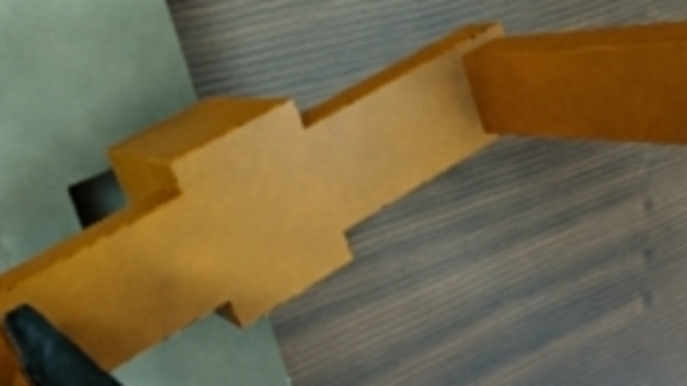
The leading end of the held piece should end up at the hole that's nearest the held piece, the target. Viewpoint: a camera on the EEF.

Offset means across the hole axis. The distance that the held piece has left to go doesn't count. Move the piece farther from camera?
No

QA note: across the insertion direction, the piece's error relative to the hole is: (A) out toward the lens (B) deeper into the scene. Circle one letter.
B

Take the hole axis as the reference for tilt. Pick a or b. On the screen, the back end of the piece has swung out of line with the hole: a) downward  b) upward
a

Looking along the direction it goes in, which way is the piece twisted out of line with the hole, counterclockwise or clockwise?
It's twisted 6° counterclockwise out of line.

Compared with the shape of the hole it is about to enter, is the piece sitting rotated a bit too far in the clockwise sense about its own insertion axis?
No

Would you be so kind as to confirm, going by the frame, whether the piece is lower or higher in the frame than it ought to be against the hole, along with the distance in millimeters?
Higher, 9.5 mm

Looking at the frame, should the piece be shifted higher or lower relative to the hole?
Lower
